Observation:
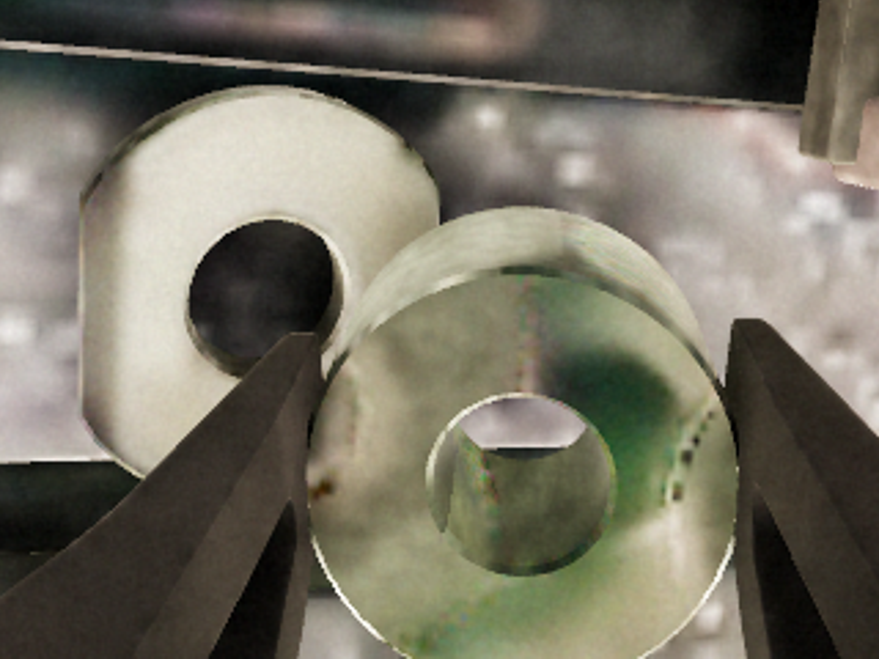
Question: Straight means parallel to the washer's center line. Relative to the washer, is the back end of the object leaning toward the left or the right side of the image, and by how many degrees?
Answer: Toward the left side, 20.7 degrees

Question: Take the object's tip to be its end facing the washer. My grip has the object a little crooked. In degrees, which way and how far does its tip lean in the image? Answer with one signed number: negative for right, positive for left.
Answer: -20.7°

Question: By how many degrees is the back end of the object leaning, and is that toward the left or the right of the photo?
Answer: 20.7°, toward the left.

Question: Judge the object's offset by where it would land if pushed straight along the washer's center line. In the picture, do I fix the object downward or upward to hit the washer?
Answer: Fix it upward in the picture.

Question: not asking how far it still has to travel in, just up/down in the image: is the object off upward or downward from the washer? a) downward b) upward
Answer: a

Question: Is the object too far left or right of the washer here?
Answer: right

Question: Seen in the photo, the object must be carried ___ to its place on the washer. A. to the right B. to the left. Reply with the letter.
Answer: B

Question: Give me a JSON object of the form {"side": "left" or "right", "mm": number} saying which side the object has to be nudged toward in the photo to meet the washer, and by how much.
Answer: {"side": "left", "mm": 26}

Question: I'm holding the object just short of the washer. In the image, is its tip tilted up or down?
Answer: Up

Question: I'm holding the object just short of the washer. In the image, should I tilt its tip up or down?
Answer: Down

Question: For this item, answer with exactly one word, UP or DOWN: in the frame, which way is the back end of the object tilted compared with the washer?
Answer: DOWN
